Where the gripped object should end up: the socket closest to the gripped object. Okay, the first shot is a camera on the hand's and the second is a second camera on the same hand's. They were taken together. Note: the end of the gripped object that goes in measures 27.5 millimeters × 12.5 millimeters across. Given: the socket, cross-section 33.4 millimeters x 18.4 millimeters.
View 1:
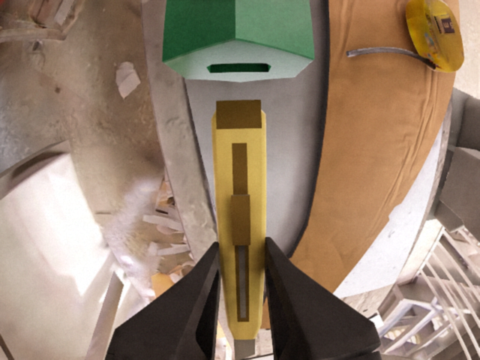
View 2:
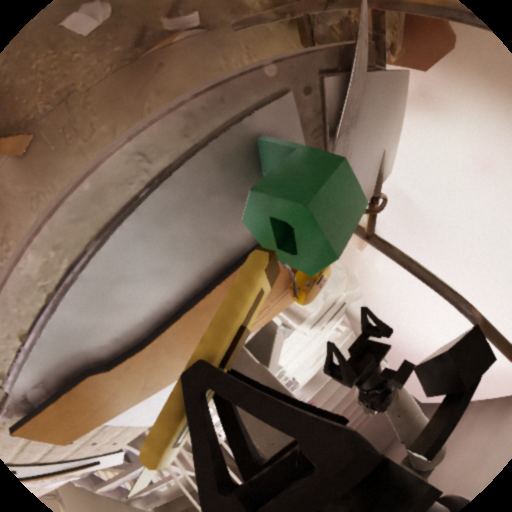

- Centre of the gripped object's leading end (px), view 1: (238, 103)
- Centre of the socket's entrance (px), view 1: (238, 68)
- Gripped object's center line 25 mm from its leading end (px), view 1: (239, 150)
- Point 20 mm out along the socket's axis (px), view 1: (239, 103)
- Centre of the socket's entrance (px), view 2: (284, 237)
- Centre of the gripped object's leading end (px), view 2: (269, 259)
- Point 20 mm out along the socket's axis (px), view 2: (267, 258)
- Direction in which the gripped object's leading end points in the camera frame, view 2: [0.44, -0.77, 0.46]
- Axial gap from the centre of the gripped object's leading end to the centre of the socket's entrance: 19.9 mm
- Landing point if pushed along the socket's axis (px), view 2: (286, 238)
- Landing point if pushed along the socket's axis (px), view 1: (238, 67)
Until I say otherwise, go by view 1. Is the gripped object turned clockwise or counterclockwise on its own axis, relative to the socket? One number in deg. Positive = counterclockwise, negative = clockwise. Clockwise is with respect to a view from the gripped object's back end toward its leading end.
-1
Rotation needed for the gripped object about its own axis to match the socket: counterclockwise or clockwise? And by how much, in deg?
Counterclockwise, 1 degree
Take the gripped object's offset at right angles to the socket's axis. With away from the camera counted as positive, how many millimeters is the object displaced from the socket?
-1.6 mm
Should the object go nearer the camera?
No
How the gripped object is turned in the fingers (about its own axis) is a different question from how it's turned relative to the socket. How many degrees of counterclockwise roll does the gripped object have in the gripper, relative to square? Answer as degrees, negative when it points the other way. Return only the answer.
0
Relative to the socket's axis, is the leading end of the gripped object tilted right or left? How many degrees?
Left, 1 degree
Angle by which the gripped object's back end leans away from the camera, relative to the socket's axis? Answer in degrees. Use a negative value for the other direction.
-11
